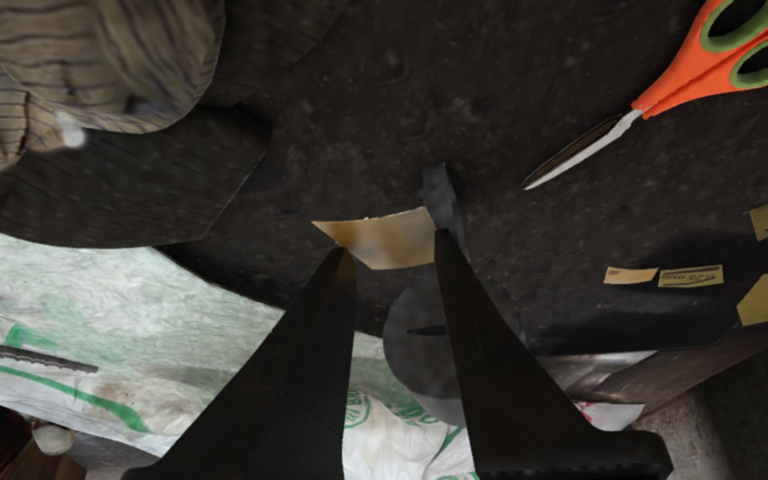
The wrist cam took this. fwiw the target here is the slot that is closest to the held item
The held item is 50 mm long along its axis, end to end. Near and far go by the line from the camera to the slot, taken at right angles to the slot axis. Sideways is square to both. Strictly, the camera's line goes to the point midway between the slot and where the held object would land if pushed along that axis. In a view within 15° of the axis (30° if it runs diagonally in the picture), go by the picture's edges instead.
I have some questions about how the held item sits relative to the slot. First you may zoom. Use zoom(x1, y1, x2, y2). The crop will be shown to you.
zoom(300, 90, 620, 410)
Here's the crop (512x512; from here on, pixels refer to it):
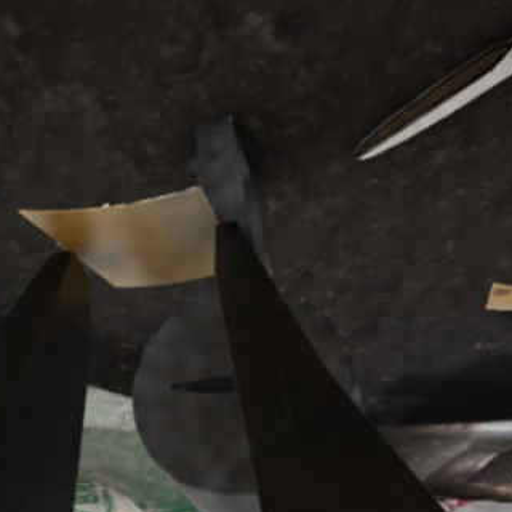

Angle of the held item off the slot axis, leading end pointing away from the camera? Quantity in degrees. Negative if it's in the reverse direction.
+16.0

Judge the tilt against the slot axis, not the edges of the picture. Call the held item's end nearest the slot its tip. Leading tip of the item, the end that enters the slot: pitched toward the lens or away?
Away

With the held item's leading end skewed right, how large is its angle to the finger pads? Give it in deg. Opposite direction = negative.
+3.0

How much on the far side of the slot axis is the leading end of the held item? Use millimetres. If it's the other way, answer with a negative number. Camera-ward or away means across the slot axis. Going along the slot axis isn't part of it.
+16.9
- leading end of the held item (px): [177, 279]
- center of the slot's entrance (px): [237, 382]
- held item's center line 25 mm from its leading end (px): [141, 246]
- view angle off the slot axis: 27.6°
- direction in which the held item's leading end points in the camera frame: [0.32, 0.29, 0.90]

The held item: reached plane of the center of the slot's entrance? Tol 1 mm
no
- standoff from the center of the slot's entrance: 21.3 mm
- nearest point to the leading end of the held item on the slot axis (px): [213, 338]
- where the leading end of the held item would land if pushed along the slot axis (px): [203, 326]
